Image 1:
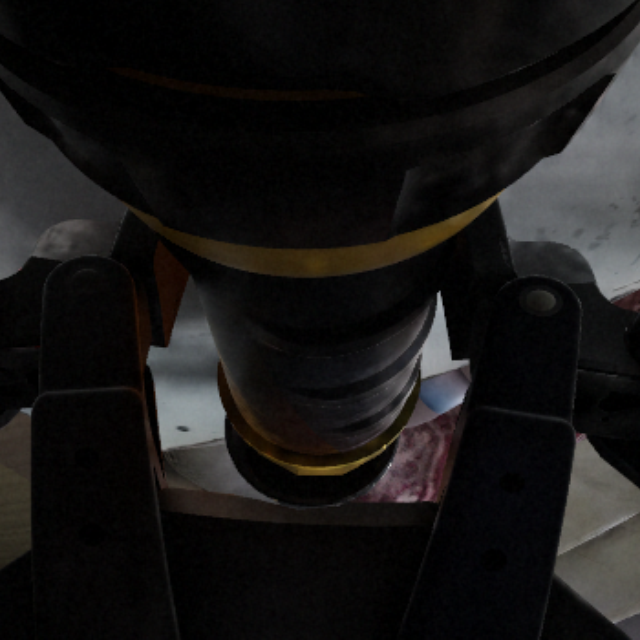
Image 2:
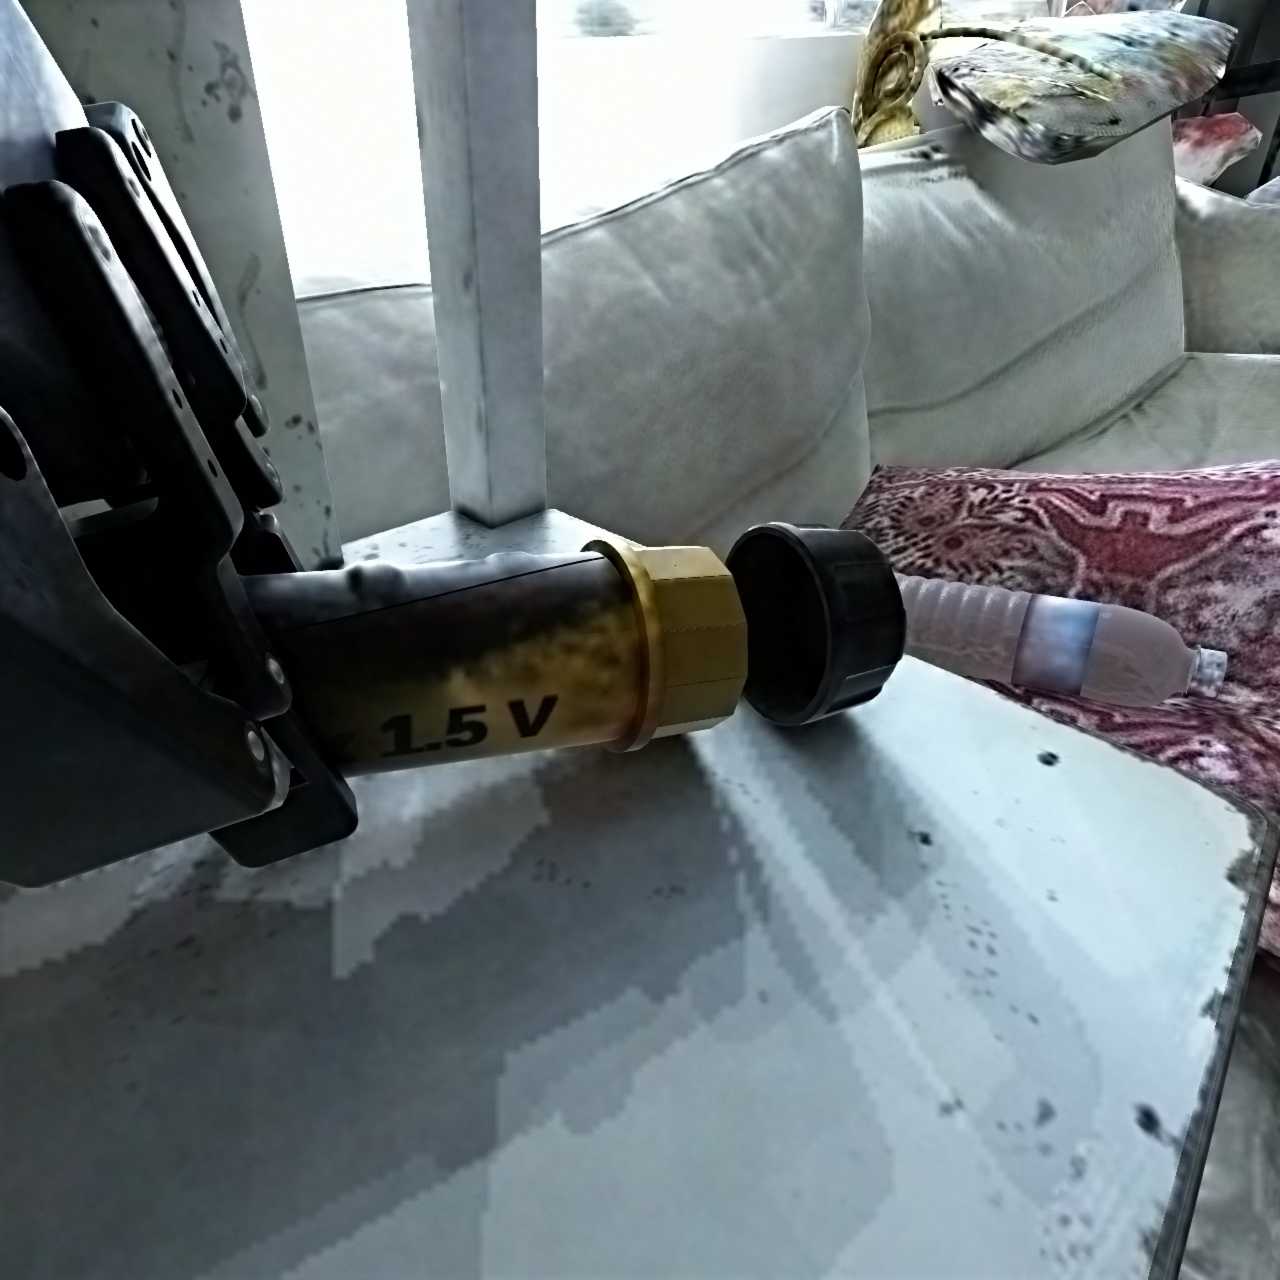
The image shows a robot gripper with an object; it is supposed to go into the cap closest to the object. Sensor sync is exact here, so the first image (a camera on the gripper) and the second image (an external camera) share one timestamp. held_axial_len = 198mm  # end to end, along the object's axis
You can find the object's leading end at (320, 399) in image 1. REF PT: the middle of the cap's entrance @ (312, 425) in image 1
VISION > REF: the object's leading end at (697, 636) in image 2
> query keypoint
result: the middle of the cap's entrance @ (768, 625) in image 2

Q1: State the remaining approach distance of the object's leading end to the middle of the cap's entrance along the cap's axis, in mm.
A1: 19.0 mm
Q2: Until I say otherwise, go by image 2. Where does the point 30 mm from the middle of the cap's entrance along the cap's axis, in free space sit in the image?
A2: (663, 642)
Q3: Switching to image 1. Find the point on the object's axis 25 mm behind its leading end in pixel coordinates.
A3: (318, 373)
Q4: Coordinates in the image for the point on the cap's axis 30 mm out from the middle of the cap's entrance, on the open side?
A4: (310, 393)
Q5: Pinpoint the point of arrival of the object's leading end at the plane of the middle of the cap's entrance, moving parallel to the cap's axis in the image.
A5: (320, 419)
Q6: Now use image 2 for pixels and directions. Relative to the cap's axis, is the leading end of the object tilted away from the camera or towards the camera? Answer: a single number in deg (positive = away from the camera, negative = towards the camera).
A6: 2
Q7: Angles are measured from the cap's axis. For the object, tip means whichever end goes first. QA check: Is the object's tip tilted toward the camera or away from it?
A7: The tip is tilted 2° away from the camera.
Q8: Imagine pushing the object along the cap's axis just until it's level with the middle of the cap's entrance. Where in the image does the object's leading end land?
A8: (761, 626)
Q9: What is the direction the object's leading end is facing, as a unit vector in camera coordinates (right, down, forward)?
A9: [0.90, -0.10, 0.43]
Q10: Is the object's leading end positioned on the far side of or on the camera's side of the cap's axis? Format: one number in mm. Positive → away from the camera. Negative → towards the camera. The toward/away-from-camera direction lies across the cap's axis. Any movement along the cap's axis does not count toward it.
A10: 3.2
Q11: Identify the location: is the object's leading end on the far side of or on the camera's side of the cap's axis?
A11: far side
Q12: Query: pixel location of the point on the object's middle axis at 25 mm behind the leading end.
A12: (605, 646)
